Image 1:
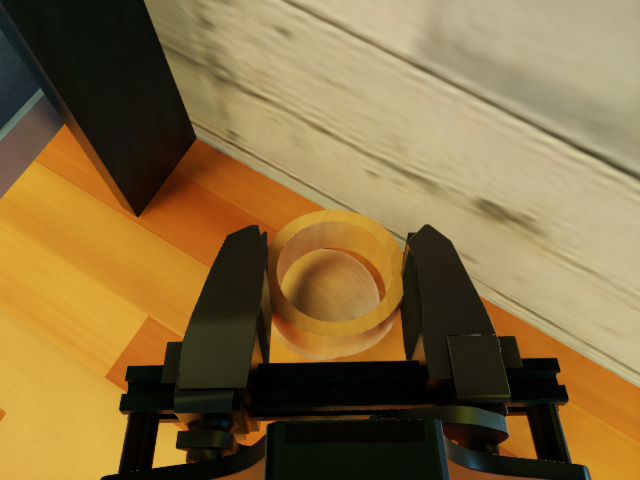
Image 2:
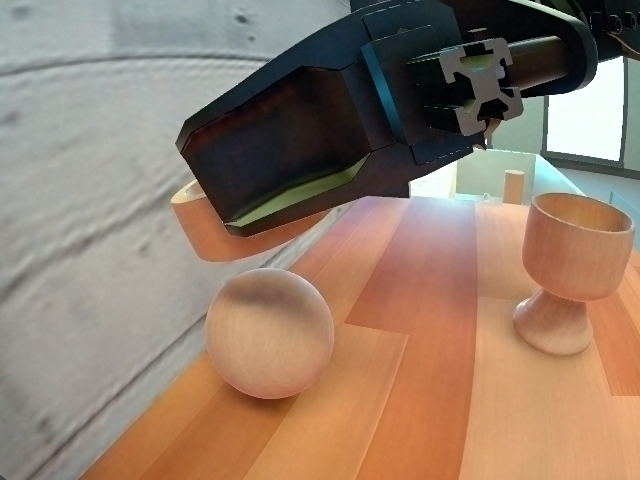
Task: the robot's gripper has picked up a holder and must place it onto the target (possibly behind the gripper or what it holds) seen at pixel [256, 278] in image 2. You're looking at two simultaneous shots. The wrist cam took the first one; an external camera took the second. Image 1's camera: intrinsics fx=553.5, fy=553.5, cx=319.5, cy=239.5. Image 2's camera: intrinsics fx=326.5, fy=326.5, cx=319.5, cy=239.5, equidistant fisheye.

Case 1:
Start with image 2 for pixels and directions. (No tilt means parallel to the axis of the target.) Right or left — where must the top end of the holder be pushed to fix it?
It must be pushed to the right.

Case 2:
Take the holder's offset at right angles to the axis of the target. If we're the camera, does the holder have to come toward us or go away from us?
toward us

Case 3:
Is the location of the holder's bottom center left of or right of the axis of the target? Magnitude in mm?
right, 4.9 mm
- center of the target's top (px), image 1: (322, 290)
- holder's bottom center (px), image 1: (333, 293)
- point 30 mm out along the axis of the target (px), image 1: (324, 266)
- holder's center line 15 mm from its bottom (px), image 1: (334, 269)
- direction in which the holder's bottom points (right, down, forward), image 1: [0.00, 0.53, 0.85]
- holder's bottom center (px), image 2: (264, 219)
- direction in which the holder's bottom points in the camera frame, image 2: [0.31, 0.85, 0.43]
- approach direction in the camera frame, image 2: [0.08, 0.91, 0.41]
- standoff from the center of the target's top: 16.1 mm
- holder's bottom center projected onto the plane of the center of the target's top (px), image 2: (272, 271)
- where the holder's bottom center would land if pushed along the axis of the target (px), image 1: (331, 303)
